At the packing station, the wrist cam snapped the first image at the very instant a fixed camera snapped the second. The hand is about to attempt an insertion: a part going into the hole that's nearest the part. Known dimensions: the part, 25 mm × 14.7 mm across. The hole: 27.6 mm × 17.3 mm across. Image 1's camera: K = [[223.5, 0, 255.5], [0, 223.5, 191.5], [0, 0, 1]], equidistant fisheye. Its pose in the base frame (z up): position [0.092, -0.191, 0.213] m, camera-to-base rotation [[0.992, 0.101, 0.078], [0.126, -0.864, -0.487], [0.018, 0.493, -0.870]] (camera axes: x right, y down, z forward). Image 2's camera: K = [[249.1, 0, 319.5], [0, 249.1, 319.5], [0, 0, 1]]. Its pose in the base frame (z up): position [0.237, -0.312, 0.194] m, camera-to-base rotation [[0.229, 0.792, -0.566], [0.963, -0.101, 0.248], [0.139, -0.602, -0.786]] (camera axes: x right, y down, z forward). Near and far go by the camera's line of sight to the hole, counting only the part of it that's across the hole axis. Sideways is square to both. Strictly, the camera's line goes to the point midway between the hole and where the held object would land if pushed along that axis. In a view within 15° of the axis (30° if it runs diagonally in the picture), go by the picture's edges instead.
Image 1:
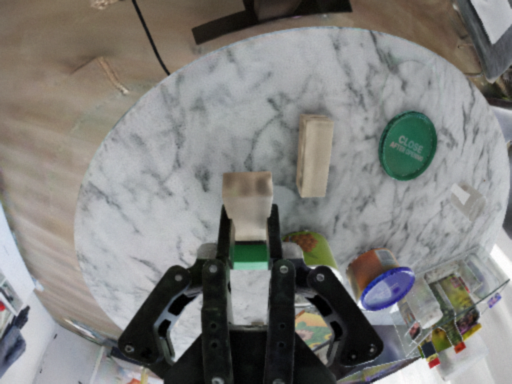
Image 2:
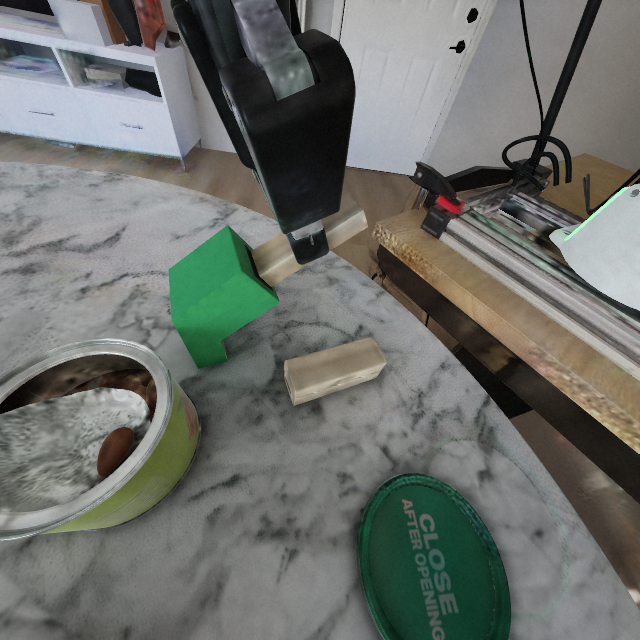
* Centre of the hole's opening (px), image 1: (247, 232)
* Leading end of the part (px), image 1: (250, 232)
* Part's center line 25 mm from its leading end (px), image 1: (249, 220)
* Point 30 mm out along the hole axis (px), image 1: (246, 220)
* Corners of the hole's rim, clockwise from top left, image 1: (230, 222), (264, 221), (265, 242), (230, 243)
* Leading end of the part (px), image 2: (260, 269)
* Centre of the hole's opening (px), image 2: (258, 268)
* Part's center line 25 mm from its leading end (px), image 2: (291, 249)
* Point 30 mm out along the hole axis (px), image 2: (294, 243)
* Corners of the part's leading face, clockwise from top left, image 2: (250, 251), (262, 263), (271, 287), (258, 276)
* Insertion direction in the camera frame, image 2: [-0.84, 0.52, 0.18]
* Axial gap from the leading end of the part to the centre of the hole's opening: 0.9 mm
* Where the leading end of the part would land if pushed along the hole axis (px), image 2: (259, 270)
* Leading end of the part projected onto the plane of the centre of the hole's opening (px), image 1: (250, 232)
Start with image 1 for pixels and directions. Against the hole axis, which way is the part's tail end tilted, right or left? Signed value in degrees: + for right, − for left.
0
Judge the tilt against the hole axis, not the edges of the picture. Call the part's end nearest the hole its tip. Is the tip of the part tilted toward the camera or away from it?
toward
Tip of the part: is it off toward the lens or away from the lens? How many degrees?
Toward the lens, 3°
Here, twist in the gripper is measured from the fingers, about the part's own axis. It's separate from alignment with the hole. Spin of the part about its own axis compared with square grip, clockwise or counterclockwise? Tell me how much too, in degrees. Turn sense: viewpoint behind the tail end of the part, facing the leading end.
1° counterclockwise
